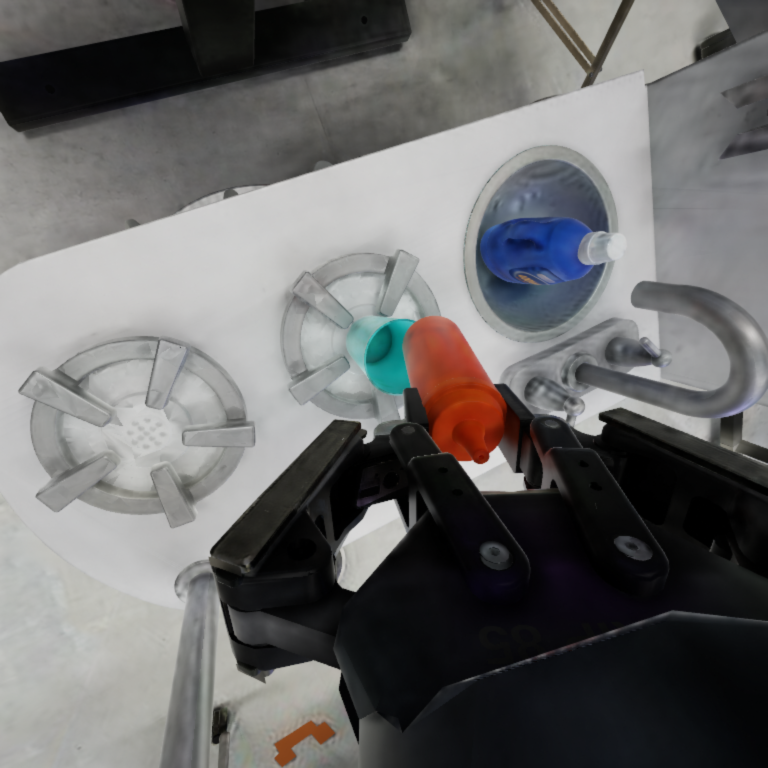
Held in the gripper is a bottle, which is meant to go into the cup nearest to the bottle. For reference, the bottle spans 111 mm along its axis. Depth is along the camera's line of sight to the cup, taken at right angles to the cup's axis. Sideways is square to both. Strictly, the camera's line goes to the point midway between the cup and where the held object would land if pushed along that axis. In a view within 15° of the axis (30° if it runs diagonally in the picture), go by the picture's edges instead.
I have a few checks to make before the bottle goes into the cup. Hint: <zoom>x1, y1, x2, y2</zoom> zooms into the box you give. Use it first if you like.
<zoom>290, 150, 730, 590</zoom>
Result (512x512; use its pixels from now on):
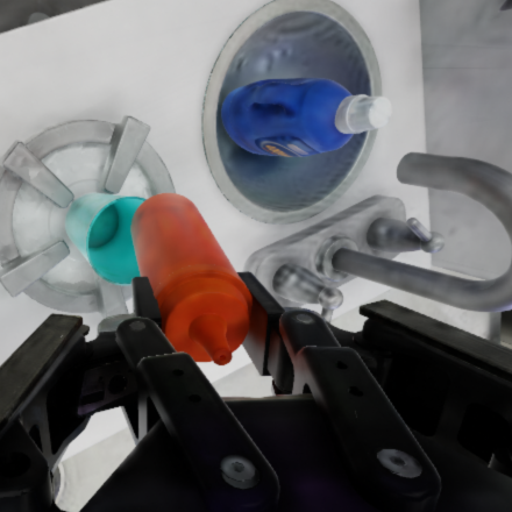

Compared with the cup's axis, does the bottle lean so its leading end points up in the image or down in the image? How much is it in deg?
up, 15°

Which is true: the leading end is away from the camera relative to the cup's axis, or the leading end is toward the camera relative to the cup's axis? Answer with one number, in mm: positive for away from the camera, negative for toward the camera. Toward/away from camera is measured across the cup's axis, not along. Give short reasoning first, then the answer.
Leading end at x=165, y=226, cup at x=129, y=242
Gap along the axis ≈ 15.7 mm
Pushed straight in, it lands at x=152, y=221
Its miss has a component of 11.6 px away from the camera
Scale that way ≈ 1.68 px/mm
Offset = 11.6 / 1.68 = 6.9 mm
=> +6.9

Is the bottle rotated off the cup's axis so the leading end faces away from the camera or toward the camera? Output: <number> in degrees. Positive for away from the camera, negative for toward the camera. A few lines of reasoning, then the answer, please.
Leading end at x=165, y=226
50 mm back along its center line: x=183, y=266
If it were straight, that would be at x=219, y=248
The difference has a component of 20.5 px toward the camera
At about 2.08 px/mm, that's 20.5 / 2.08 = 9.9 mm
Its tail end leans asin(9.9 / 50) = 11° that way, so its leading end points away from the camera
=> +11

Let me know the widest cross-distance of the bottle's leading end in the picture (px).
72 px

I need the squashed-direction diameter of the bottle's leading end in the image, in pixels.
66 px

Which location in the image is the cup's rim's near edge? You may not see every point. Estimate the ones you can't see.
x=92, y=224

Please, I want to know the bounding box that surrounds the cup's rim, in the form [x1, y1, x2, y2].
[88, 199, 168, 283]

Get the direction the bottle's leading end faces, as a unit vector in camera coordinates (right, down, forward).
[-0.03, -0.42, 0.91]

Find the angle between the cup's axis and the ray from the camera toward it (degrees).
25°

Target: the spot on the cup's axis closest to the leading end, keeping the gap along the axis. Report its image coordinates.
x=141, y=248
